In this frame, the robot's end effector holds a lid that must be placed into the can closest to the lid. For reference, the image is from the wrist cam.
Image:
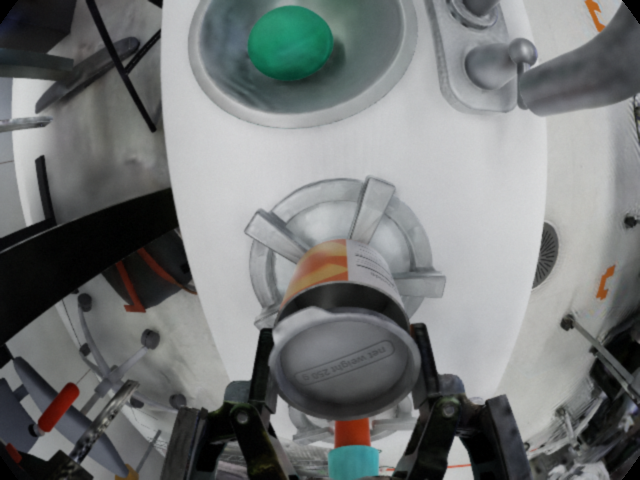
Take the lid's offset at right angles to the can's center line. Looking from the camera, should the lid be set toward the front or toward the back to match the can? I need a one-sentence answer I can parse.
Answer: It should be set toward the front.
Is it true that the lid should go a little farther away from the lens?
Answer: No
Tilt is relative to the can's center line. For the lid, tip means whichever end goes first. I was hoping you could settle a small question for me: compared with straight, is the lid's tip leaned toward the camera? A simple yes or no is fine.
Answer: No
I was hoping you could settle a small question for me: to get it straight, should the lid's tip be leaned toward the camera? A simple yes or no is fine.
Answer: Yes
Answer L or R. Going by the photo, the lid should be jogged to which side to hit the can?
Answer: L
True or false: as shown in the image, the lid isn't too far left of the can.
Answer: True
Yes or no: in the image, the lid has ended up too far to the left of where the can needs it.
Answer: No
